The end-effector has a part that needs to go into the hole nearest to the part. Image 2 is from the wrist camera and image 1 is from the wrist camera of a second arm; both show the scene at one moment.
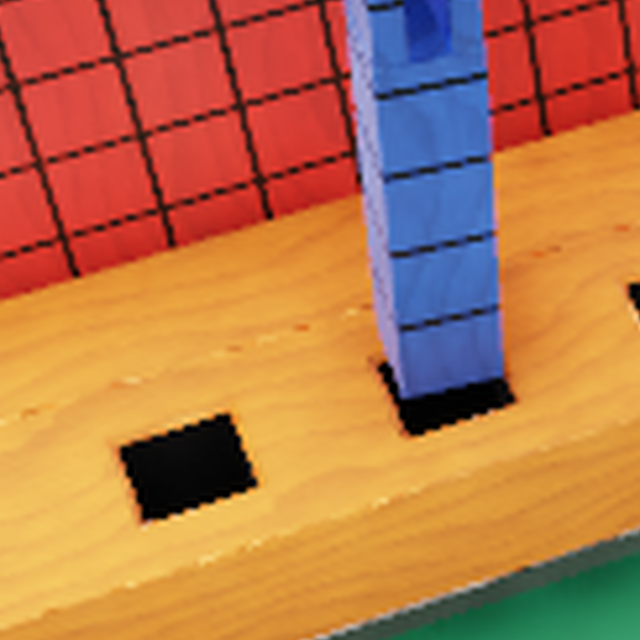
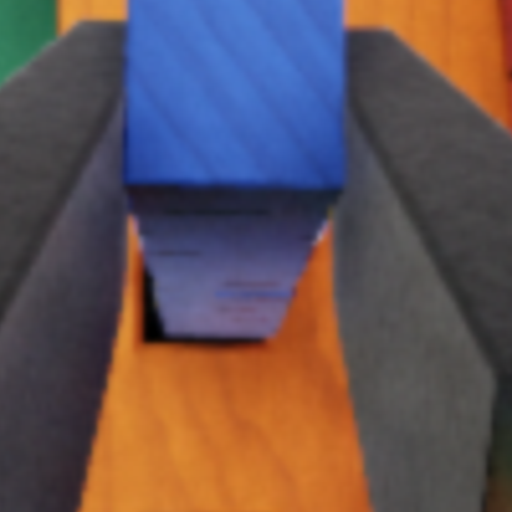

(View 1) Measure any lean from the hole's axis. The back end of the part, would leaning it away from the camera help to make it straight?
Yes

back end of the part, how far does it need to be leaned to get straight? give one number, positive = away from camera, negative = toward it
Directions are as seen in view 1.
+4°

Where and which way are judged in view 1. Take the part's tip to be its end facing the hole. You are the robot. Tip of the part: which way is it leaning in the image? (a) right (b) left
b

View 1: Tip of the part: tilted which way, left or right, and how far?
5° to the left

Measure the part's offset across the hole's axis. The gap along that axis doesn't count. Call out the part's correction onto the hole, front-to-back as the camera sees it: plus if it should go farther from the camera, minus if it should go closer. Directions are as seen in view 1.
-2 mm

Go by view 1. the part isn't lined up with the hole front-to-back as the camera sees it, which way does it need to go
forward, toward the camera

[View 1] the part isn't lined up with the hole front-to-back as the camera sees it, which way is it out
back, away from the camera
